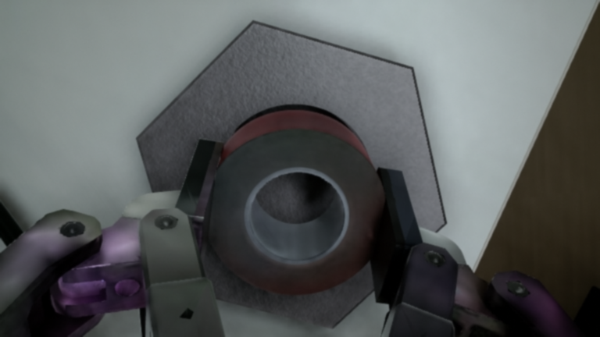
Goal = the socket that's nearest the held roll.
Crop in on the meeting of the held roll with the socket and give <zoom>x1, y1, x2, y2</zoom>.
<zoom>110, 17, 430, 337</zoom>
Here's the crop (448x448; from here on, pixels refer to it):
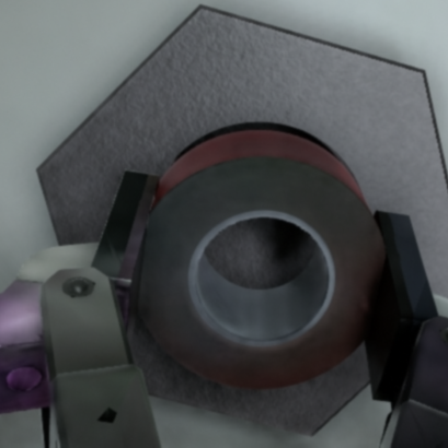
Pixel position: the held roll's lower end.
[257, 237]
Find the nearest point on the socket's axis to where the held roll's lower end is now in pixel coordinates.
[259, 238]
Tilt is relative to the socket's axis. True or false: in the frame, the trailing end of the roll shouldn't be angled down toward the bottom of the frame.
True
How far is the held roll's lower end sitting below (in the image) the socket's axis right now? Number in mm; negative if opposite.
0
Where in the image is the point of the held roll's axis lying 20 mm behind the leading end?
[260, 272]
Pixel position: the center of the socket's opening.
[258, 230]
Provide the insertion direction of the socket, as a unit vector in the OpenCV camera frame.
[-0.03, -0.14, 0.99]
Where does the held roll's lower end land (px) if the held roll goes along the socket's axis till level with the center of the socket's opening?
[257, 230]
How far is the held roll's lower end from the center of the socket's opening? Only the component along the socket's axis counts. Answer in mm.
Can't tell exactly from nearly end-on: roughly 0 to 15 mm. A look from the side would help.
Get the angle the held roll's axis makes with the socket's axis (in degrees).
11°
